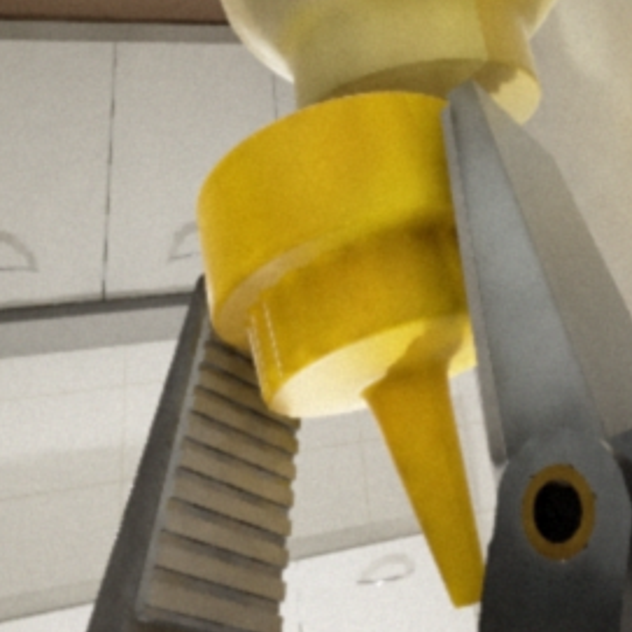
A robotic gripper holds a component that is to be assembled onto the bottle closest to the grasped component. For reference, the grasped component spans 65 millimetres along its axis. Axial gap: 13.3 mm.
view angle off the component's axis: 60°
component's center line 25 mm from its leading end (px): (384, 313)
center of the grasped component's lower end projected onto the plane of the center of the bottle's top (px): (338, 121)
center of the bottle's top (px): (420, 122)
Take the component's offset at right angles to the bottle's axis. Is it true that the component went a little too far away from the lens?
No
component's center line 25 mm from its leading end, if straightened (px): (361, 325)
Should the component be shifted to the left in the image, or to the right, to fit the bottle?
It should be shifted to the right.
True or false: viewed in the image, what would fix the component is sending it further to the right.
True
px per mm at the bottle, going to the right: 4.9
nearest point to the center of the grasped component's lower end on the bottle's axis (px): (431, 184)
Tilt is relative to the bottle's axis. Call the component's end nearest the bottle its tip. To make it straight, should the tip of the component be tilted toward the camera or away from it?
The tip should be tilted 10° toward the camera.
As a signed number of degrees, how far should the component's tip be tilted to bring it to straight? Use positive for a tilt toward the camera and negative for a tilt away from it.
+10°
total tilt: 14°
